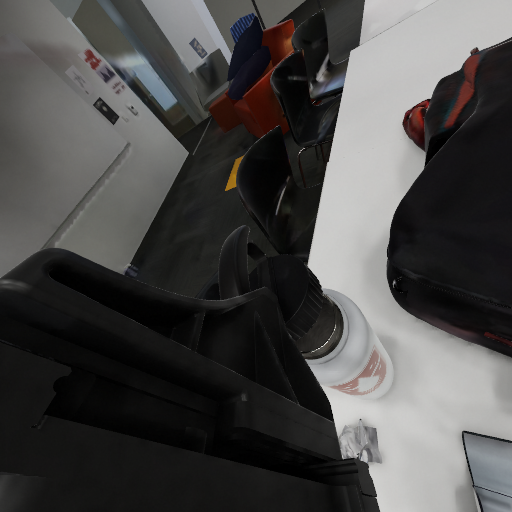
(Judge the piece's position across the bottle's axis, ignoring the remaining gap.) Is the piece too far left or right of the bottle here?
left
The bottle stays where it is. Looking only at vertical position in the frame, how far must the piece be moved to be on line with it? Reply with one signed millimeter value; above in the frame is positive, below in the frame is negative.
-4.8 mm
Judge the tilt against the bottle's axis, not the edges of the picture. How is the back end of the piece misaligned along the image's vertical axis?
Tilted up
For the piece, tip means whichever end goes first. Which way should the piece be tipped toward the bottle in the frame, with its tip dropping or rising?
rising
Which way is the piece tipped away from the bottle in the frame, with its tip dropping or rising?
dropping
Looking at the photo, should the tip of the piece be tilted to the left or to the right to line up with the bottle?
To the left.
